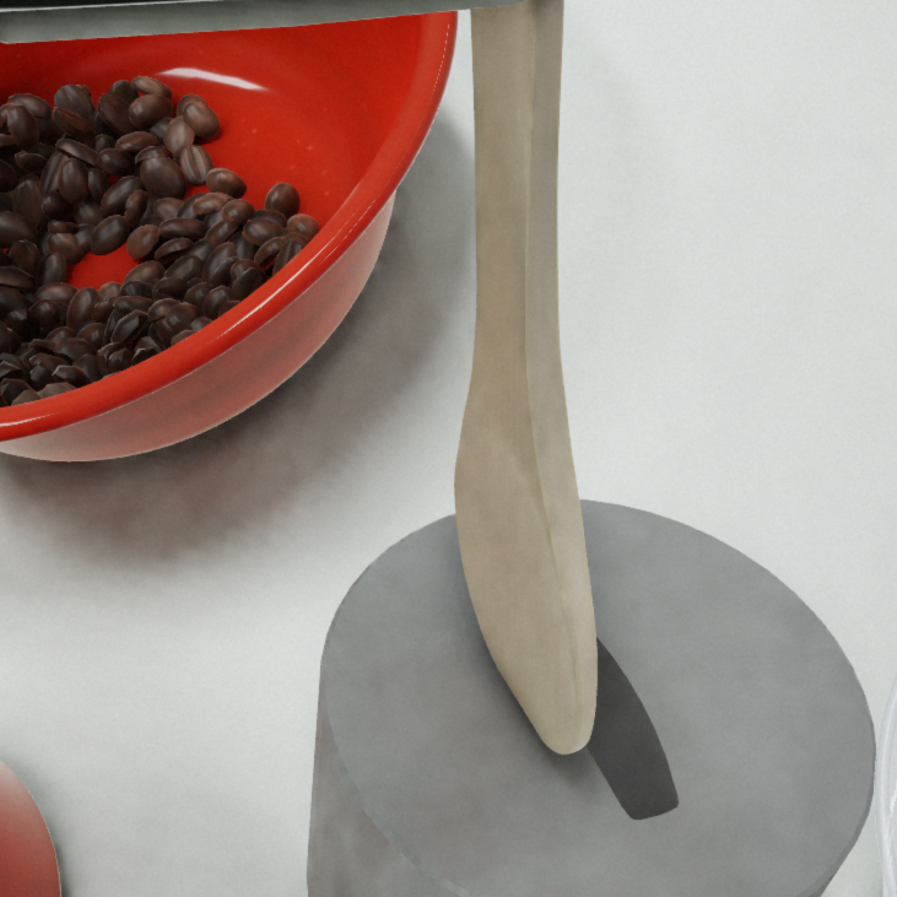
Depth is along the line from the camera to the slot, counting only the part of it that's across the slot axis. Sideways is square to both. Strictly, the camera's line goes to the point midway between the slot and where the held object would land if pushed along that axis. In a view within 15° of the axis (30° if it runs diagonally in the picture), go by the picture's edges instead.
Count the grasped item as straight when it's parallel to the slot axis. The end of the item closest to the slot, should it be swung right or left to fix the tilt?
It should be swung left.
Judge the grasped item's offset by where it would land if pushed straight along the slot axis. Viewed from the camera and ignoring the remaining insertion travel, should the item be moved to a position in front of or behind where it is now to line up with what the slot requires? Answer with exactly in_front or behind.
behind
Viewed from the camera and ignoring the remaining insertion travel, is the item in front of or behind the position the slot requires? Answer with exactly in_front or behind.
in_front
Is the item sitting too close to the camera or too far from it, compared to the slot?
Too close
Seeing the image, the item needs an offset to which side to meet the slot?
The right
